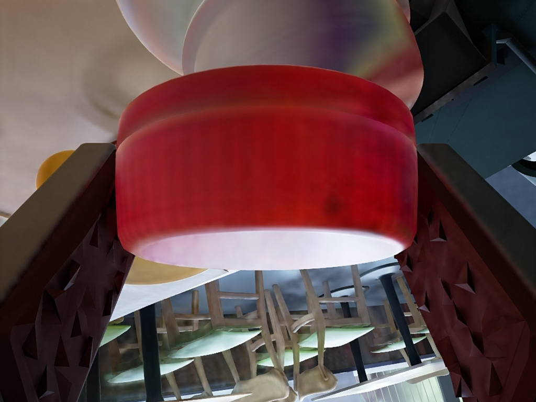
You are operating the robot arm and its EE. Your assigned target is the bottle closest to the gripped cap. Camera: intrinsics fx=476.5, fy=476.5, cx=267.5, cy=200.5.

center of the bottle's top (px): (315, 112)
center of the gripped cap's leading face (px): (266, 137)
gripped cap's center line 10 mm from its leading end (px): (266, 204)
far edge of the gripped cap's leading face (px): (289, 178)
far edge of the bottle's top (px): (325, 165)
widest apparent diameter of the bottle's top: 230 px
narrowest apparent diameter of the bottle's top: 132 px
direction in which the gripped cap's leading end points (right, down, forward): [-0.01, -0.97, 0.25]
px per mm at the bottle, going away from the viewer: 3.6
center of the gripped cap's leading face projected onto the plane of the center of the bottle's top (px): (257, 103)
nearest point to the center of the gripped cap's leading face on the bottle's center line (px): (325, 144)
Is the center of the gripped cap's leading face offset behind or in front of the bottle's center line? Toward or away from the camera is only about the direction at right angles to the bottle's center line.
in front
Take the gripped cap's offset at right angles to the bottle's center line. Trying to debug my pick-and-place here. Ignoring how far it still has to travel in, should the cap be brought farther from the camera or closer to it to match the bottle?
Farther
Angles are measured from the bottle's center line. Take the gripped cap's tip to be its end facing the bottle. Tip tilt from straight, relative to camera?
10.0° toward the camera.
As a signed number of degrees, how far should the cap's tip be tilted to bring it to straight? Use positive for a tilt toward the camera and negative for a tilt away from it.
-10.0°
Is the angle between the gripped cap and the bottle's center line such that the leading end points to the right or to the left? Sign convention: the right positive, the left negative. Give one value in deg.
13.4
